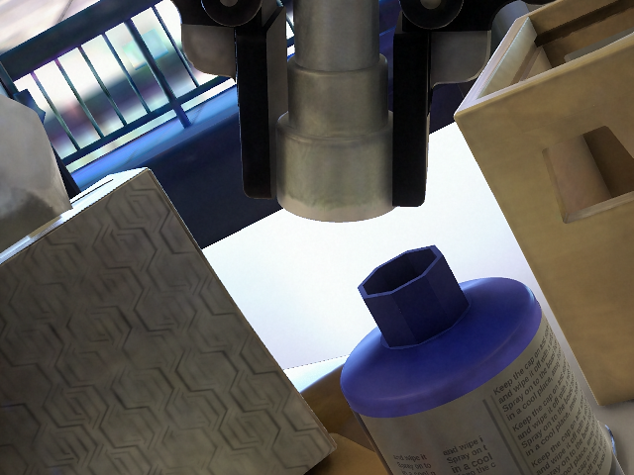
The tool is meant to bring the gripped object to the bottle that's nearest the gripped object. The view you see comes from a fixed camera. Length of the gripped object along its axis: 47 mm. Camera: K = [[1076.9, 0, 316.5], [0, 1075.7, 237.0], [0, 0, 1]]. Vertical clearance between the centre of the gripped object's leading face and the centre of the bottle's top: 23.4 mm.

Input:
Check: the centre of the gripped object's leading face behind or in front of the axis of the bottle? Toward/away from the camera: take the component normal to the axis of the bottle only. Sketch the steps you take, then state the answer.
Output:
Leading end at (339, 197), bottle at (399, 270)
Gap along the axis ≈ 23.4 mm
Pushed straight on, it lands at (387, 285)
Its miss has a component of 7.7 px toward the viewer
Scale that way ≈ 1.44 px/mm
Offset = 7.7 / 1.44 = 5.3 mm
Answer: in front

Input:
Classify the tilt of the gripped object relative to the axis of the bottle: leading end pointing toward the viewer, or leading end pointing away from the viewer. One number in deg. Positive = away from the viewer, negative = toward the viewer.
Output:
12

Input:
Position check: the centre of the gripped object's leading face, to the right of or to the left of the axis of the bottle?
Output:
left

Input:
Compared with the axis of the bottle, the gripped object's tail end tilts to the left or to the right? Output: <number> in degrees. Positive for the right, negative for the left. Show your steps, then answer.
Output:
Leading end at (339, 197)
30 mm back along its center line: (338, 64)
If it were straight, that would be at (274, 77)
The difference has a component of 62.2 px to the right
At about 4.76 px/mm, that's 62.2 / 4.76 = 13.1 mm
Its tail end leans asin(13.1 / 30) = 26° that way, so its leading end points to the left
Answer: 26

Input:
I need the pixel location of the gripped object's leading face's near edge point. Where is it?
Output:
(346, 223)

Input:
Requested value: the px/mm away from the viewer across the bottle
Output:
1.4

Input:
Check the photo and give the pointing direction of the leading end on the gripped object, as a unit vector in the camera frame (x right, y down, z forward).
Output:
[0.01, 0.90, 0.43]
